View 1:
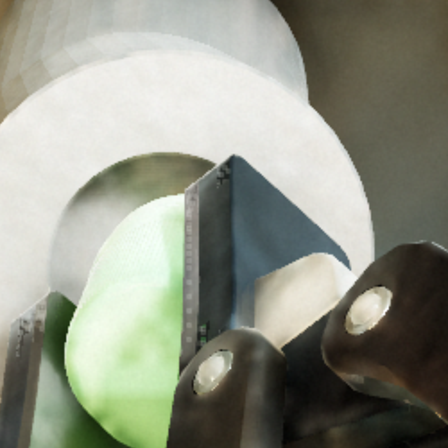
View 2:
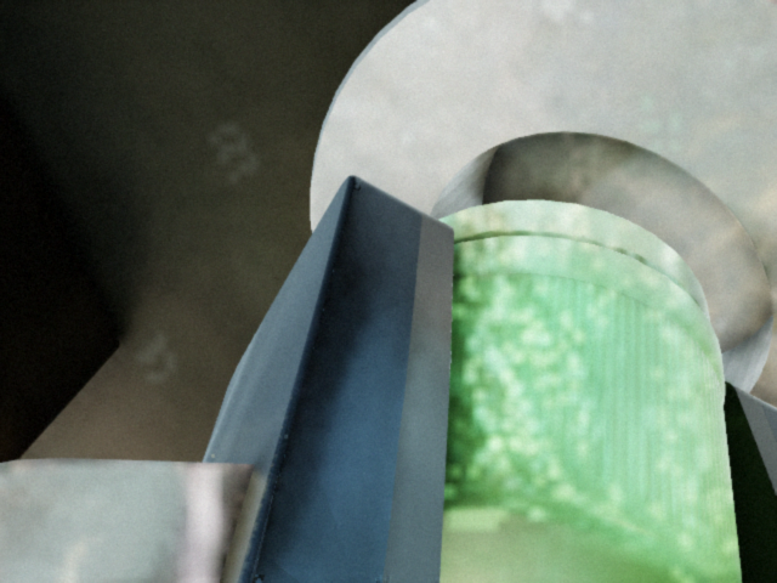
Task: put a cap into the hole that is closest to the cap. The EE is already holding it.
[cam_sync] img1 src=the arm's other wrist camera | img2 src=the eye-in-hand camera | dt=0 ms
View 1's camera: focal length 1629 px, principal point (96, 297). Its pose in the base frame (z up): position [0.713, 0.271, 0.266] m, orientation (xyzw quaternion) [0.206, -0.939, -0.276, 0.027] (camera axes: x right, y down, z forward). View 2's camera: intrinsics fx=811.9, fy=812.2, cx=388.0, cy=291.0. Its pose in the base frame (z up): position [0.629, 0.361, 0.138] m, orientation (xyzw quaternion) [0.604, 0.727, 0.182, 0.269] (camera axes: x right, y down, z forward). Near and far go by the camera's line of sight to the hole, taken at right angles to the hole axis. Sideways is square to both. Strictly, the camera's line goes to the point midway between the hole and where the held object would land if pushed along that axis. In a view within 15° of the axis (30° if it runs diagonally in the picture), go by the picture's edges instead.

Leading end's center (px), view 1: (196, 282)
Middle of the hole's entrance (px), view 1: (163, 267)
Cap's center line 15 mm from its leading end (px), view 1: (177, 340)
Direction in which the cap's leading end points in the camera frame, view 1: [0.20, -0.47, 0.86]
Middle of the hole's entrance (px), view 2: (578, 302)
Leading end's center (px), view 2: (535, 325)
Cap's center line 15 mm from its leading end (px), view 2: (520, 496)
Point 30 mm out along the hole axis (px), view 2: (411, 547)
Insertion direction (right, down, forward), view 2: [0.50, -0.48, 0.72]
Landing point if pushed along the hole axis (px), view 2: (575, 270)
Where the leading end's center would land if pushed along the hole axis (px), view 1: (186, 267)
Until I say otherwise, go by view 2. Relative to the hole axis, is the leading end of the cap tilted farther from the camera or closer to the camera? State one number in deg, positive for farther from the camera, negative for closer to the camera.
-4
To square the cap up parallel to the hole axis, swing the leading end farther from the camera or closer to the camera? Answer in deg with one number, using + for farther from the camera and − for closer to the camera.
4
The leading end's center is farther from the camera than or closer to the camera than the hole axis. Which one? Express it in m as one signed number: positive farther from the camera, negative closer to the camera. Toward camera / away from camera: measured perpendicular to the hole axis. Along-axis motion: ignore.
-0.0026
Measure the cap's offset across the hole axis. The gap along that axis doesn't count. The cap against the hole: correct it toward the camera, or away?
away
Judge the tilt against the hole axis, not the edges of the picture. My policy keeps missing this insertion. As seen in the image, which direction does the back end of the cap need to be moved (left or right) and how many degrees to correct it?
Left, 22 degrees
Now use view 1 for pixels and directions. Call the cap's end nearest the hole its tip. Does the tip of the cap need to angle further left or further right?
Further left
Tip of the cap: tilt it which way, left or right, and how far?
16° to the left
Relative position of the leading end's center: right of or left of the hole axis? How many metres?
0.0032 m right
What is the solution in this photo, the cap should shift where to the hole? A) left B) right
A
